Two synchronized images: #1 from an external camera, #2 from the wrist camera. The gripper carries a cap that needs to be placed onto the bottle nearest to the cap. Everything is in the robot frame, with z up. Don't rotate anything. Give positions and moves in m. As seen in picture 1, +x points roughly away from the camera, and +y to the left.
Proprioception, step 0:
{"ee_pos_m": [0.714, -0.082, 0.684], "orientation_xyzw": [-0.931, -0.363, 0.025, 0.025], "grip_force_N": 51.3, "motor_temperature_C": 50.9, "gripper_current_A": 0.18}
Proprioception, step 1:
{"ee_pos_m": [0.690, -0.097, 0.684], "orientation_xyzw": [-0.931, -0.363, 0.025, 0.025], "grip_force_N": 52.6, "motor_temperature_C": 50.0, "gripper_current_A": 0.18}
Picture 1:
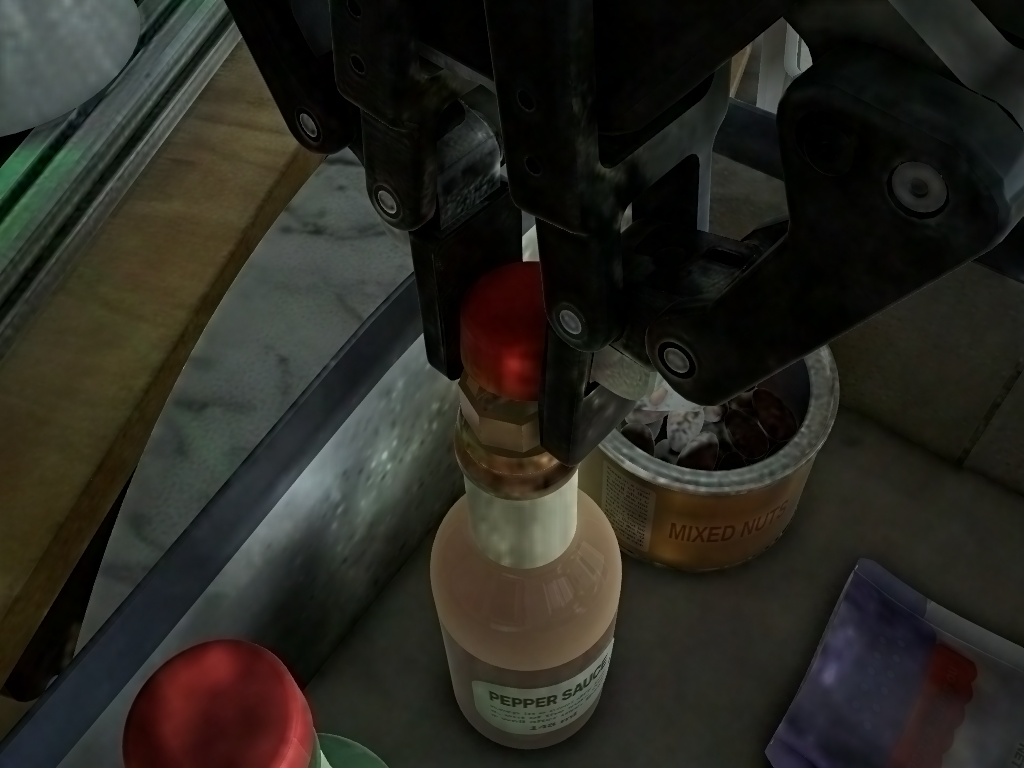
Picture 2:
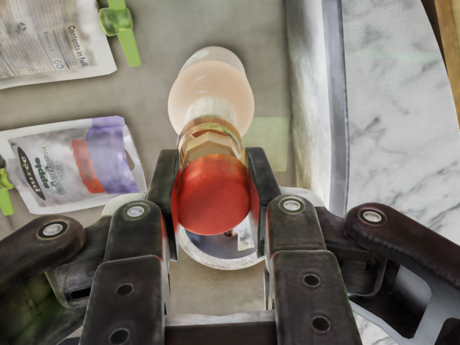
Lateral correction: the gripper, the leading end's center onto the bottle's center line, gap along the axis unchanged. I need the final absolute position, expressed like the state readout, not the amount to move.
[0.686, -0.094, 0.684]
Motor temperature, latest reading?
50.0 C
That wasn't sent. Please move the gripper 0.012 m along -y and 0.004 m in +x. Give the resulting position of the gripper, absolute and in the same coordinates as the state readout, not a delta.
[0.694, -0.109, 0.684]
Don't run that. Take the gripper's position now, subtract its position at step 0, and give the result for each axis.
[-0.024, -0.015, 0.000]
